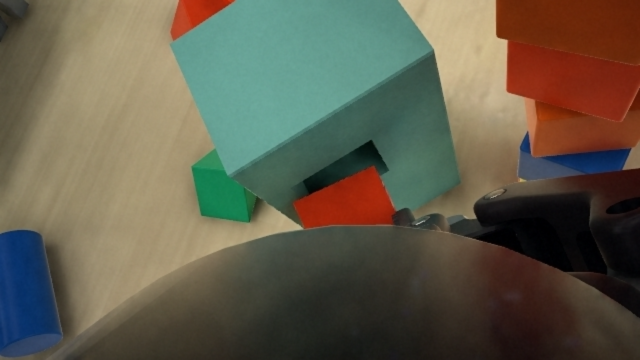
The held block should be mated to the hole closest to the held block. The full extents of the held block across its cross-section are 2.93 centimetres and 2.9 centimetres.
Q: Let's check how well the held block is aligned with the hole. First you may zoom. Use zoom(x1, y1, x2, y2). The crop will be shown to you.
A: zoom(300, 80, 490, 270)
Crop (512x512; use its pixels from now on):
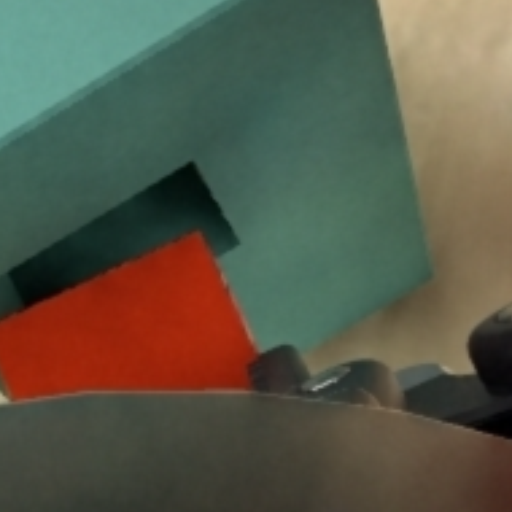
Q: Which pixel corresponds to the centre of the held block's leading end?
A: (116, 315)
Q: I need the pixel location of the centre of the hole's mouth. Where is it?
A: (115, 266)
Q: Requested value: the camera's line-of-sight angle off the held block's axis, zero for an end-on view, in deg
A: 68.3°
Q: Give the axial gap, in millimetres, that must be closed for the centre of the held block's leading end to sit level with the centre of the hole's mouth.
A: 4.2 mm
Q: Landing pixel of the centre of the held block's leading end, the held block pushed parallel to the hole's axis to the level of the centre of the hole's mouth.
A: (102, 289)
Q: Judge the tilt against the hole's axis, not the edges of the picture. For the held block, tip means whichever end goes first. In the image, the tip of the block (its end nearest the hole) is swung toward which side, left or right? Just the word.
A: right
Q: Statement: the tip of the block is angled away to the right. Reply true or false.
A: true
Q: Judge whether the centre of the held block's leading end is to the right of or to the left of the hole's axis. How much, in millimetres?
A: left, 3.0 mm
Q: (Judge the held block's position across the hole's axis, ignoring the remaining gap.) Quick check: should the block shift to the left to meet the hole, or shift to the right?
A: It should shift to the right.
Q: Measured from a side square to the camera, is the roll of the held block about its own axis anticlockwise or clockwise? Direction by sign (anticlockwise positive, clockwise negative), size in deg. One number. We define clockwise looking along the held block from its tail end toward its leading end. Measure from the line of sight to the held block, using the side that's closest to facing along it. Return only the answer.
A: 6.1
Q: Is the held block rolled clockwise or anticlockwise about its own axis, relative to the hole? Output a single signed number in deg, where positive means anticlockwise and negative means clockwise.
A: -1.9
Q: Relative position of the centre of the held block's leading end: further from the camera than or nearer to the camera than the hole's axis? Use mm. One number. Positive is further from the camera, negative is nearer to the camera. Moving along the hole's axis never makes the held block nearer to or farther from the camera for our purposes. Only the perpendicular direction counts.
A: 4.5
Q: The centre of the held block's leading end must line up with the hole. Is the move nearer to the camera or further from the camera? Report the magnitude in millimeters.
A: nearer, 4.5 mm
